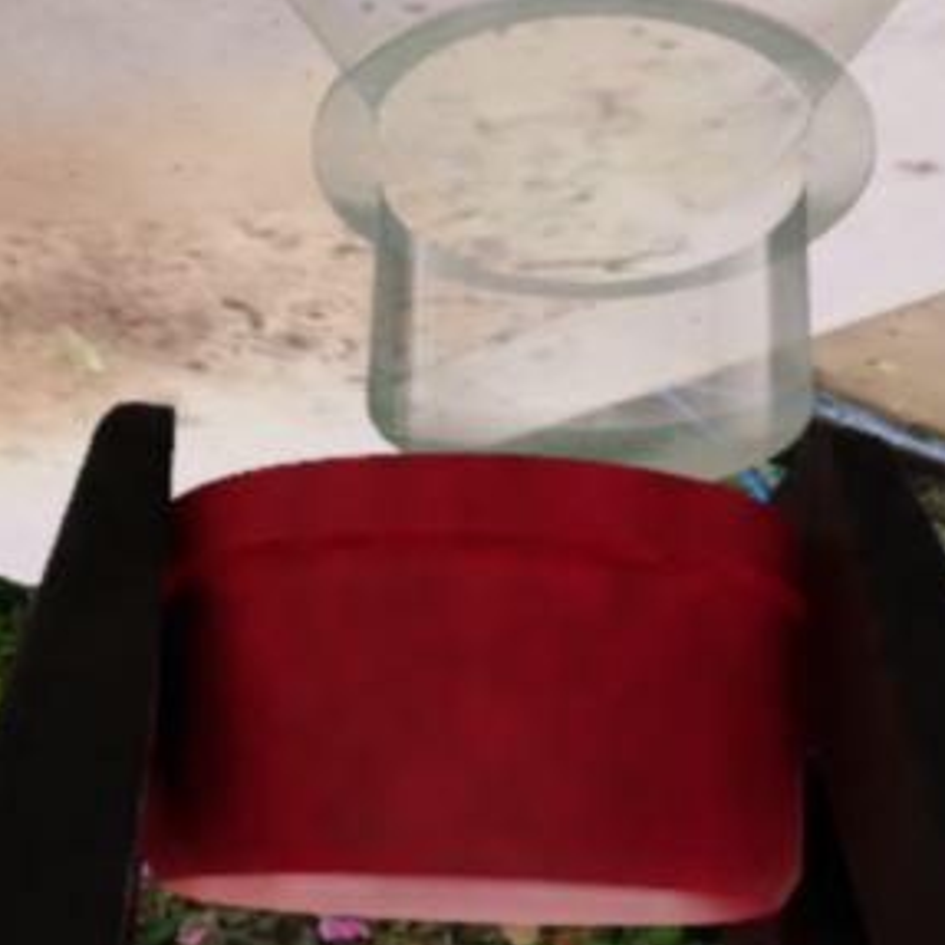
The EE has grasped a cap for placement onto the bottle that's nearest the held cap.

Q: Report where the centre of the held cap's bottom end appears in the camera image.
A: (476, 541)

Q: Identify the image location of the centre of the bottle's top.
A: (587, 413)

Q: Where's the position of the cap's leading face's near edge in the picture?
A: (468, 451)

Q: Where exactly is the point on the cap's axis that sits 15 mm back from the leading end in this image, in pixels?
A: (467, 843)

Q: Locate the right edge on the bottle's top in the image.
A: (813, 417)

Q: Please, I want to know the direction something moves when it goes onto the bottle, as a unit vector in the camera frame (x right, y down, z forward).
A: [0.05, -0.93, 0.35]

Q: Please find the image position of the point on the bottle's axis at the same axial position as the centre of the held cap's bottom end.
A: (584, 611)

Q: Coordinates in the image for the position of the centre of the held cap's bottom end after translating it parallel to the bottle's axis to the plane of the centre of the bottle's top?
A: (483, 329)

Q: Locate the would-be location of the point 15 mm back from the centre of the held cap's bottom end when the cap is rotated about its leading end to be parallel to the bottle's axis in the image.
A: (466, 838)

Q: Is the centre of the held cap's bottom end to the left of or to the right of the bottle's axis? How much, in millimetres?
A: Left, 5.7 mm

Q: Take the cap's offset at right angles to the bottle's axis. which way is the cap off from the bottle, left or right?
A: left

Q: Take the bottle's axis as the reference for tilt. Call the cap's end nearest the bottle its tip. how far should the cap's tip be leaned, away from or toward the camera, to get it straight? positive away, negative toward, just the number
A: +7°

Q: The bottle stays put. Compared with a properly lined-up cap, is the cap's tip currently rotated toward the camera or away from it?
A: The tip is rotated 7° toward the camera.

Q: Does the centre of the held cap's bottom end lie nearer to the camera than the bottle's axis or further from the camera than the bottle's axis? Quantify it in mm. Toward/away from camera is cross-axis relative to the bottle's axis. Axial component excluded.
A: Nearer, 10.4 mm
